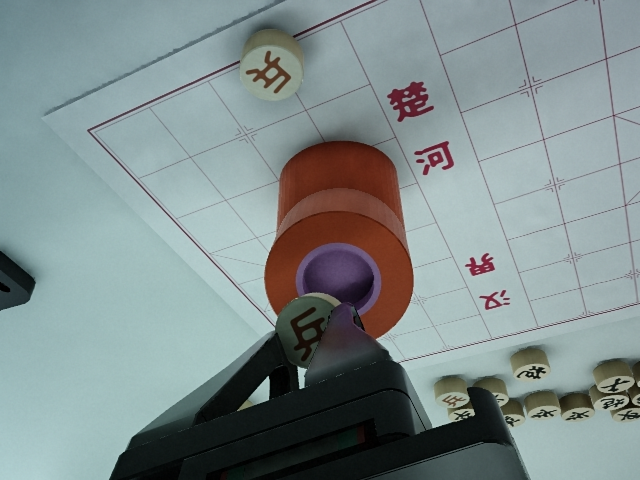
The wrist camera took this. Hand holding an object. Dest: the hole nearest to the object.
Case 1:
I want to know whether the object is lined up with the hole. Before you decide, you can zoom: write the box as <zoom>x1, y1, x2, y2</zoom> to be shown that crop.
<zoom>210, 210, 400, 400</zoom>
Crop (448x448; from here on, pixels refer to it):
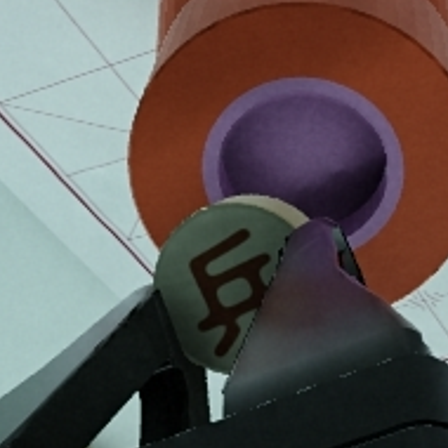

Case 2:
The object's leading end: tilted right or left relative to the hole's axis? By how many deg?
10° right

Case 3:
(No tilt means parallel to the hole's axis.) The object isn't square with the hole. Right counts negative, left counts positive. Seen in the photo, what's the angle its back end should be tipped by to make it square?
-10°

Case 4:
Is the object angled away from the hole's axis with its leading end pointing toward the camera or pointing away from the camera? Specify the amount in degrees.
19° away

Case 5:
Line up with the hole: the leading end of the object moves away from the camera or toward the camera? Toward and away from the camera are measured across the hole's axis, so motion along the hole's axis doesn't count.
toward

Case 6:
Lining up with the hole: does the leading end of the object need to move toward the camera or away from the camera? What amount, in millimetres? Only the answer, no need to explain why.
8.4 mm toward
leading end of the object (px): [254, 276]
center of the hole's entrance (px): [302, 171]
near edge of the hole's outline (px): [312, 92]
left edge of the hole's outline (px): [217, 161]
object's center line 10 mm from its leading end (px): [239, 287]
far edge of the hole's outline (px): [293, 247]
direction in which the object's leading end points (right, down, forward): [0.20, 0.00, 0.98]
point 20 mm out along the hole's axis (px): [297, 227]
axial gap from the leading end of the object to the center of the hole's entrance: 21.0 mm
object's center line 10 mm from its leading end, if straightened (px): [249, 310]
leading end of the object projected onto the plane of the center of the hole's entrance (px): [263, 214]
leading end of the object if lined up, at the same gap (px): [297, 230]
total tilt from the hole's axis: 21°
